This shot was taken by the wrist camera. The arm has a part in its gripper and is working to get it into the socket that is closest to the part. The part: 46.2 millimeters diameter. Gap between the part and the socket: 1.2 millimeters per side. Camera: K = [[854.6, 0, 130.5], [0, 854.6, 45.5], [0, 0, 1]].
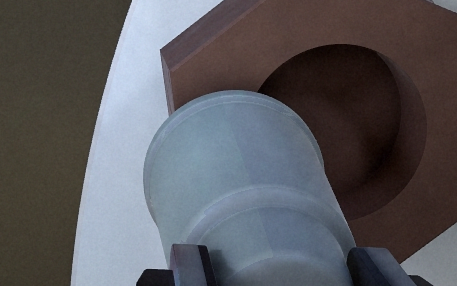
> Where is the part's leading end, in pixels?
(231, 174)
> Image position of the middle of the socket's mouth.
(335, 135)
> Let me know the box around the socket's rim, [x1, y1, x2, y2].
[244, 44, 426, 222]
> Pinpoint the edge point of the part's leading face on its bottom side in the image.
(229, 255)
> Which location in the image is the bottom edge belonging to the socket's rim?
(332, 222)
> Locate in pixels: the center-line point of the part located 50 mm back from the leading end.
(264, 269)
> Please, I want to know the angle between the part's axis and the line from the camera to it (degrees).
23.8°
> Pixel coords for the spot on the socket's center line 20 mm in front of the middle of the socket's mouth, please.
(360, 158)
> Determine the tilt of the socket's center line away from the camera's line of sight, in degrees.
23.2°
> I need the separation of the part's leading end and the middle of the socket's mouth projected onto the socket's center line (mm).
2 mm
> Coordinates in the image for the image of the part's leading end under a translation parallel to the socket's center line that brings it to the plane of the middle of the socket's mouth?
(230, 171)
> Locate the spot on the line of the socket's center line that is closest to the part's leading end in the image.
(338, 137)
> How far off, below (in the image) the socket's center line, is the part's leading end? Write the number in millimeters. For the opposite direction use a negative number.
9
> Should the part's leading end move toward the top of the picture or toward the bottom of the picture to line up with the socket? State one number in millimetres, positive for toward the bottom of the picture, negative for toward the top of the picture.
-9
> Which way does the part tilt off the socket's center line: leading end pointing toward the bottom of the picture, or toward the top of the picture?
up
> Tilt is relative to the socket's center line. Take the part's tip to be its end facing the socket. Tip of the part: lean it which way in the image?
Left
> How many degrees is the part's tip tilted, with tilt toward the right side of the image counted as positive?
2.0°
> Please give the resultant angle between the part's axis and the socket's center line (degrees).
4.1°
